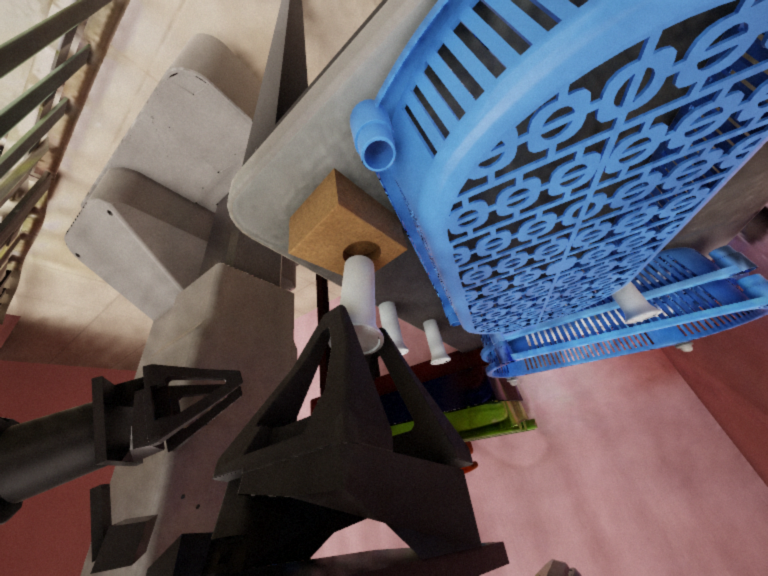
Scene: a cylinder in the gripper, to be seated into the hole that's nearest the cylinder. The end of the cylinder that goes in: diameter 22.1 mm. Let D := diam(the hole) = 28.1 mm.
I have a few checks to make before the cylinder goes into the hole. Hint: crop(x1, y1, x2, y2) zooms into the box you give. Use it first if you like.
crop(250, 190, 410, 350)
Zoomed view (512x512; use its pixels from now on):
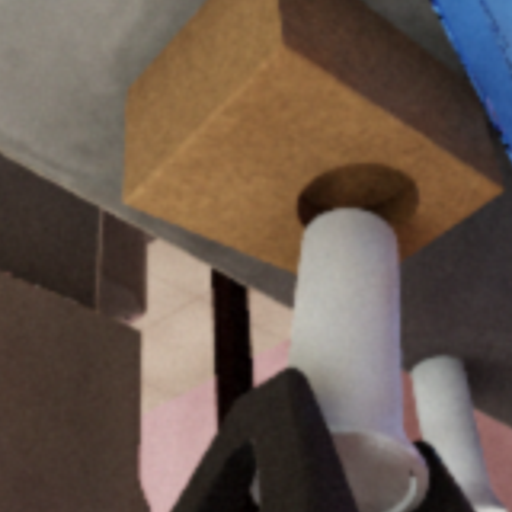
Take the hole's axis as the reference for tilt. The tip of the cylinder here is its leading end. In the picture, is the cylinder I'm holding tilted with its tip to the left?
No
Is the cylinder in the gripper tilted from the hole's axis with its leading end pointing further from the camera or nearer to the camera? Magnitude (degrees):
15 degrees further
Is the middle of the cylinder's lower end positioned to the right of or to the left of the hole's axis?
Left
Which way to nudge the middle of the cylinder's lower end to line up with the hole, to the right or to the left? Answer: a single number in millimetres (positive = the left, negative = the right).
-3.4
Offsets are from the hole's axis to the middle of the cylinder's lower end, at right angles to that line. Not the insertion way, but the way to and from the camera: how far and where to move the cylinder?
8.0 mm closer to the camera
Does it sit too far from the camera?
Yes.
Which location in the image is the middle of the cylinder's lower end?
[350, 245]
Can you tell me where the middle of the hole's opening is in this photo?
[358, 205]
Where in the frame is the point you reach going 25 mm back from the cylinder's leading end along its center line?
[346, 320]
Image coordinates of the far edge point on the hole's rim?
[364, 242]
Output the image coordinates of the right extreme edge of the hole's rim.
[420, 196]
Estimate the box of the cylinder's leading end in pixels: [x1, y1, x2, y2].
[302, 206, 397, 280]
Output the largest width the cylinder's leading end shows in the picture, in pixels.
95
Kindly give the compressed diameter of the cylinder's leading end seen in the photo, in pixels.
73
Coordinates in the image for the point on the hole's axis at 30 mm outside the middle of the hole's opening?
[377, 317]
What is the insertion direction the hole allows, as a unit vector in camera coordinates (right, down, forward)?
[-0.17, -0.84, 0.51]
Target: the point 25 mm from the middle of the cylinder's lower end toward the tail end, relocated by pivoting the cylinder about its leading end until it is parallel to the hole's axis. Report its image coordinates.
[364, 337]
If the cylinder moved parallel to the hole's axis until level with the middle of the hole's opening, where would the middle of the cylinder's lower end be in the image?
[347, 229]
